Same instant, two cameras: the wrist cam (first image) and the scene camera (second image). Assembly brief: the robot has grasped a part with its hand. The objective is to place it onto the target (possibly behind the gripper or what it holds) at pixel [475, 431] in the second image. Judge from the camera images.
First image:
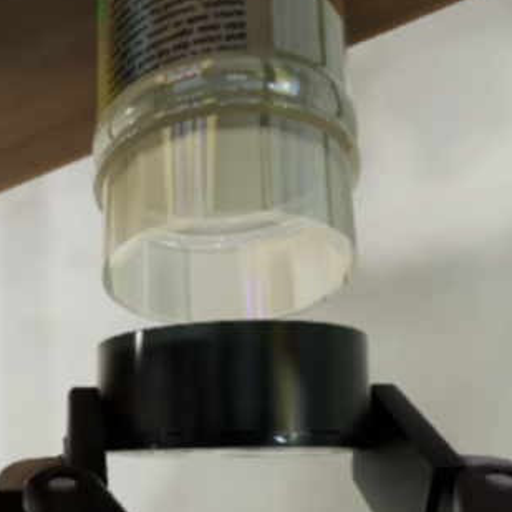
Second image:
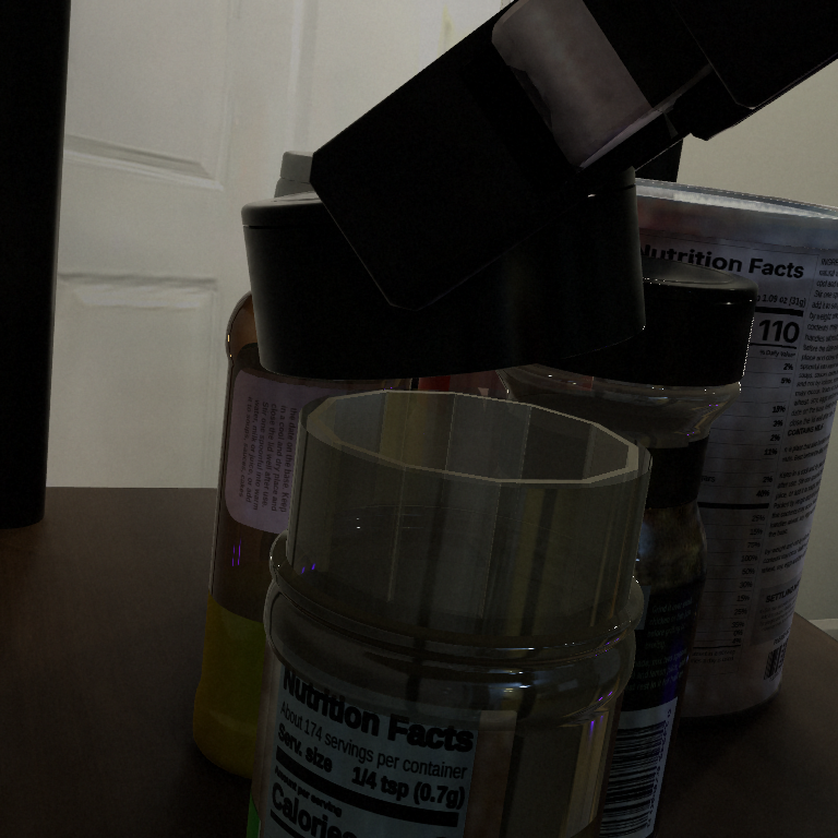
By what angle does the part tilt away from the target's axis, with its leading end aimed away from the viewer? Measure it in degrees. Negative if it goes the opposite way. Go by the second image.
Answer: -1

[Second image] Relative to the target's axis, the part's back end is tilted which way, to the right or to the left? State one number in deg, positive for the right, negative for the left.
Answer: -13

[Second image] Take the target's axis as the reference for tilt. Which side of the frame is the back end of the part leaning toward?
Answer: Left

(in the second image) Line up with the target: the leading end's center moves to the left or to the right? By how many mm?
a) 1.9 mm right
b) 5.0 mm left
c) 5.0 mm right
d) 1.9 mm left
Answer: c
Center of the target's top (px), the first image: (226, 278)
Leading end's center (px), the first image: (227, 345)
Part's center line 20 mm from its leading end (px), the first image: (229, 442)
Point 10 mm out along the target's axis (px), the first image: (227, 323)
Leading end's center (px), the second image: (451, 340)
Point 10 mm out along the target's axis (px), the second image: (484, 363)
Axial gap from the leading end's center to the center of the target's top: 12.6 mm
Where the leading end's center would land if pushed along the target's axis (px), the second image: (440, 426)
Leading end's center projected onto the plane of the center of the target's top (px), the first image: (225, 289)

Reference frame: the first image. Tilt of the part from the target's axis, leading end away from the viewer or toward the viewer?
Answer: Toward

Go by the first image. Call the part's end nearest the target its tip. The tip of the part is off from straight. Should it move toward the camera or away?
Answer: away
